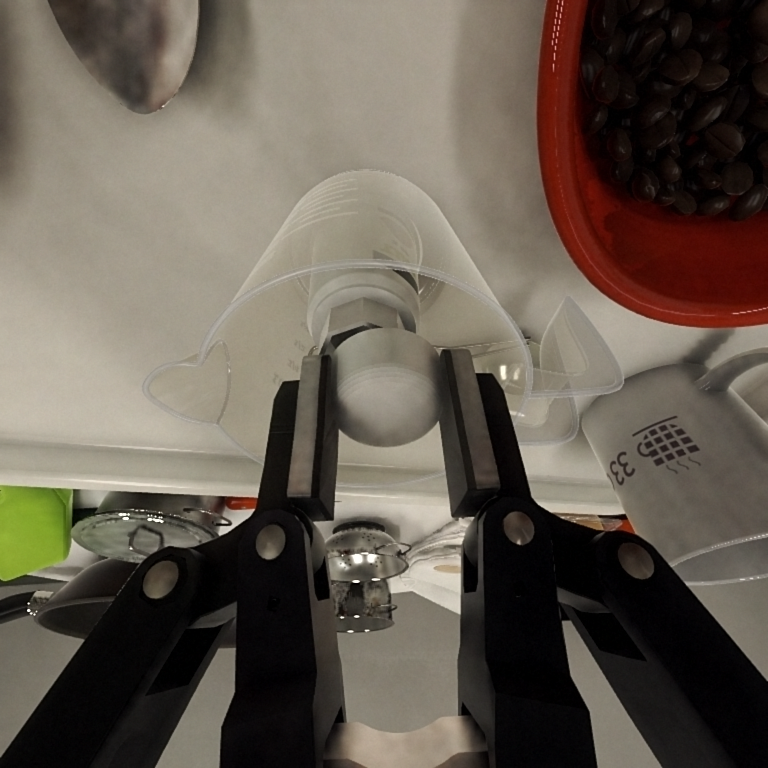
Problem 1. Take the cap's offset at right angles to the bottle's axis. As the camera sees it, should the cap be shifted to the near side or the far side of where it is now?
the near side
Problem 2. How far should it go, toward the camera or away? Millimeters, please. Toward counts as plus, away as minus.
+1.9 mm
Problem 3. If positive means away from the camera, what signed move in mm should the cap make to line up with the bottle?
-1.9 mm
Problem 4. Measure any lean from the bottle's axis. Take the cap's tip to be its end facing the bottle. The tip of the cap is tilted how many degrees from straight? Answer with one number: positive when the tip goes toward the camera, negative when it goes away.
-3°
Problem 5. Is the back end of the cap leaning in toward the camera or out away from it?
toward
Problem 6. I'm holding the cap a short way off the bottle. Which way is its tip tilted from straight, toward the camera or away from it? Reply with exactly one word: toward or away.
away
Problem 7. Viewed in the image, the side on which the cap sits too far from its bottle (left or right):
Right
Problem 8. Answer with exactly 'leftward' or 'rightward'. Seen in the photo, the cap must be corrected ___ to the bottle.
leftward
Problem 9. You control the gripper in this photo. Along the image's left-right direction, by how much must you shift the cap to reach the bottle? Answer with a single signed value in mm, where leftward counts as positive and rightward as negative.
+6.0 mm
